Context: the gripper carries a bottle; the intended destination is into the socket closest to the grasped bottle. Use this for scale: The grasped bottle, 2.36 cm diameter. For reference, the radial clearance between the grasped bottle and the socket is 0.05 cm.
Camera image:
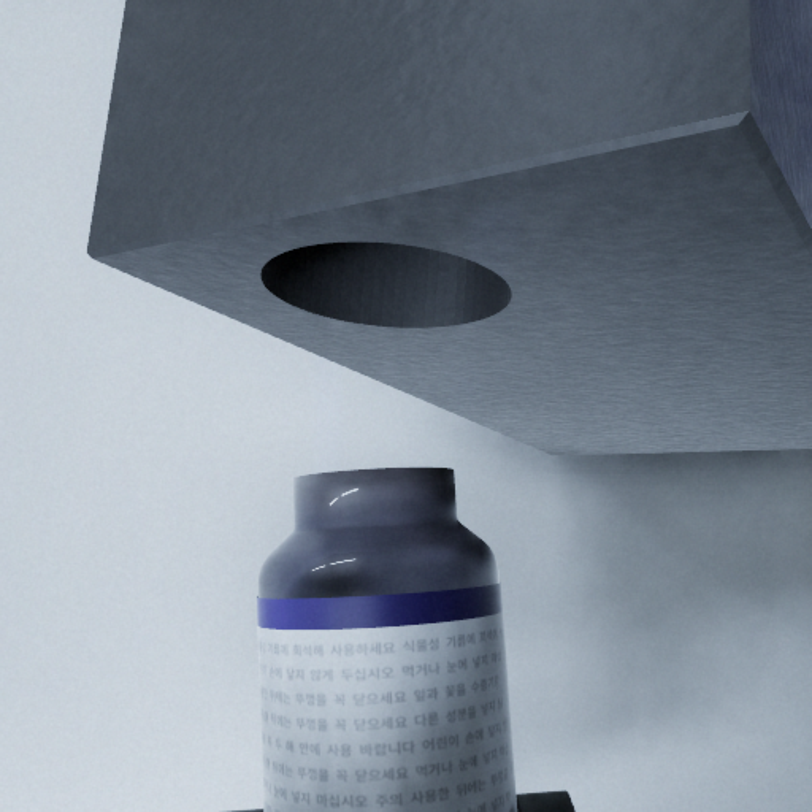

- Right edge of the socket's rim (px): (510, 301)
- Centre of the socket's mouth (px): (386, 290)
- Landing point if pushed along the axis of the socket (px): (387, 302)
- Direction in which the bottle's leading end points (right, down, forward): [-0.06, -0.99, 0.14]
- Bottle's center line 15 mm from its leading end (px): (381, 629)
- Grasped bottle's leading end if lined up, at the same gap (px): (371, 469)
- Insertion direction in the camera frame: [0.08, -0.97, 0.21]
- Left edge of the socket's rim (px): (261, 279)
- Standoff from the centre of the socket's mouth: 1.79 cm
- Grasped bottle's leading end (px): (373, 474)
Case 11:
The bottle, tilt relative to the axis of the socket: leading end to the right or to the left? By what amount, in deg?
8° left
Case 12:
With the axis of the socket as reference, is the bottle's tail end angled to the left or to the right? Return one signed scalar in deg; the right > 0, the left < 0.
8
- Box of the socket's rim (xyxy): [261, 242, 510, 327]
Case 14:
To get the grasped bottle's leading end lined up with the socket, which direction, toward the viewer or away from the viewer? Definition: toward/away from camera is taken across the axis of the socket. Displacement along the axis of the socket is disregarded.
Toward
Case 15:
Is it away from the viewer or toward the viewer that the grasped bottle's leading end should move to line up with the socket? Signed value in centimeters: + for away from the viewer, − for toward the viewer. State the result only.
-0.39
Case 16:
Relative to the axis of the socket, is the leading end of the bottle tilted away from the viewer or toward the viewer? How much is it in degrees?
4° toward
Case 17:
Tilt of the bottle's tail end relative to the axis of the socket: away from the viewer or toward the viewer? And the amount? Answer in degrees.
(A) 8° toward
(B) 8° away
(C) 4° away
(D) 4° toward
C
